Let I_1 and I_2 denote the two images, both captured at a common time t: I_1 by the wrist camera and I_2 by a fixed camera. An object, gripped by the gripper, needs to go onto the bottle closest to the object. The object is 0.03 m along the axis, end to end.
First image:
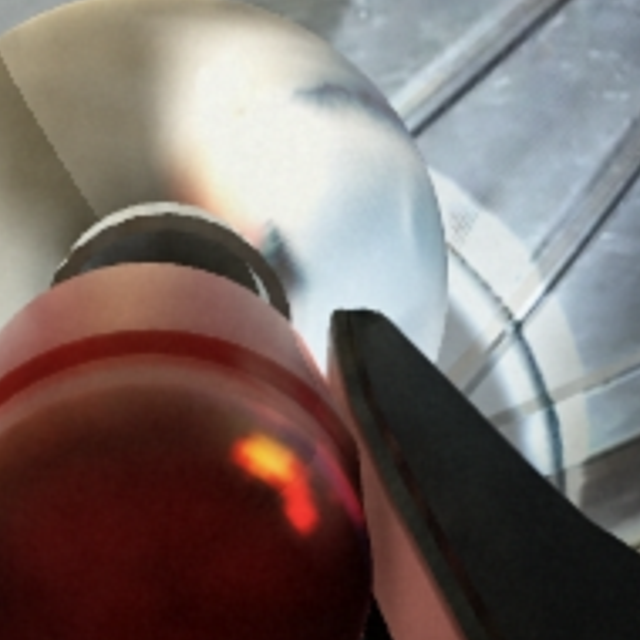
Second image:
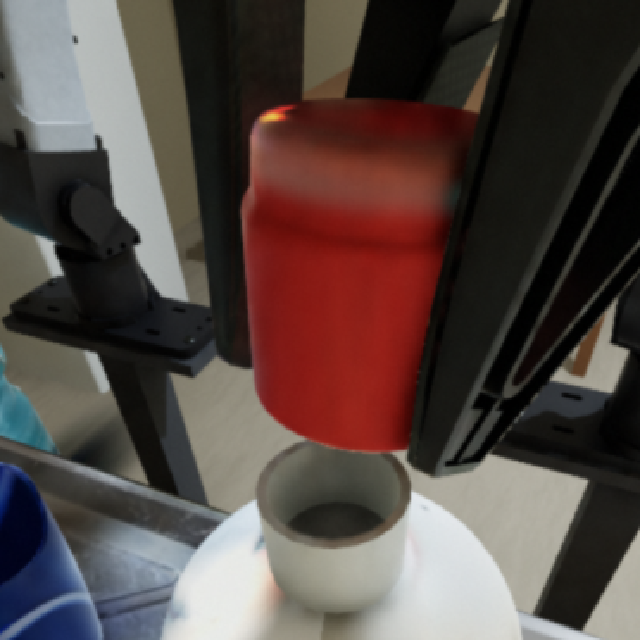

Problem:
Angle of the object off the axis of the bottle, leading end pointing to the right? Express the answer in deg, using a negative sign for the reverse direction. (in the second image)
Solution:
-4
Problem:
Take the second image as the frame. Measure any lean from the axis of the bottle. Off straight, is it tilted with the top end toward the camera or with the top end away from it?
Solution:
Top away
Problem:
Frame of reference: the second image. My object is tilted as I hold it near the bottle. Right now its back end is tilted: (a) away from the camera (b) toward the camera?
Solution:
a
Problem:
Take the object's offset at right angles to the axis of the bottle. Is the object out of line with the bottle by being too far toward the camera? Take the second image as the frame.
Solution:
No
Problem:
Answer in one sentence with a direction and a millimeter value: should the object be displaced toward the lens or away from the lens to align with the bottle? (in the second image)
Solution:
It should be displaced 2.6 mm toward the lens.
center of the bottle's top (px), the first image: (165, 338)
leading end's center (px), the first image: (148, 434)
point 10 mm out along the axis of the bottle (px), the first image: (168, 358)
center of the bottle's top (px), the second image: (333, 486)
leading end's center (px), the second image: (366, 390)
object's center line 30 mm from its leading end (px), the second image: (388, 111)
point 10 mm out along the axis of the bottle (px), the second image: (330, 434)
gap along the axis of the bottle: 15.0 mm
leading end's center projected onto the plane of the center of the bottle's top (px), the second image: (365, 472)
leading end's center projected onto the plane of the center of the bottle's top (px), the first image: (147, 396)
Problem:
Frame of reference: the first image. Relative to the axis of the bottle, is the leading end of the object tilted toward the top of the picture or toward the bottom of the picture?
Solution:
up
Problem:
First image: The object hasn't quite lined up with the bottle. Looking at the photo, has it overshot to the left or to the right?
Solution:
It has overshot to the left.
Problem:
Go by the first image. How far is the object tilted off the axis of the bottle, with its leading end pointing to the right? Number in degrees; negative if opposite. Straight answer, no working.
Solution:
0
